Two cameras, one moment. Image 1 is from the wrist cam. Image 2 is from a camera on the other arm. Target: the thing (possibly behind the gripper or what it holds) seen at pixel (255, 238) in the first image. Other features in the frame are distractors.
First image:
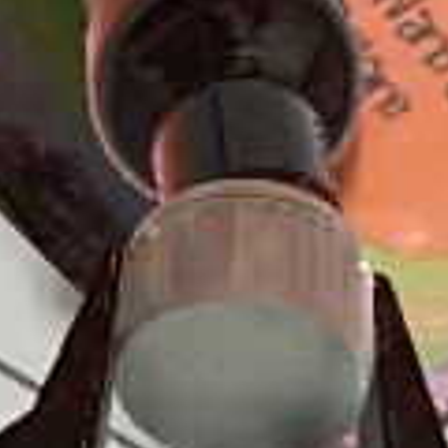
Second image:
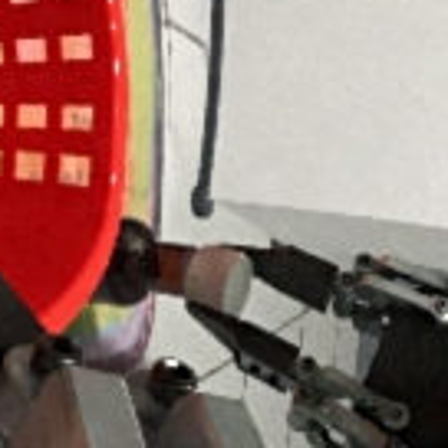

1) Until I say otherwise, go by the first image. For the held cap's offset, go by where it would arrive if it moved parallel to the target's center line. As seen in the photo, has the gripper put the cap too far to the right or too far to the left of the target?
It has put it too far to the left.
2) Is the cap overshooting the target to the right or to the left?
left
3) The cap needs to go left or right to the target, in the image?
Right
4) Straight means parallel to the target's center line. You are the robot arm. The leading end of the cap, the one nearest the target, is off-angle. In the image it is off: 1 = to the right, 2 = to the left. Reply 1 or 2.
1
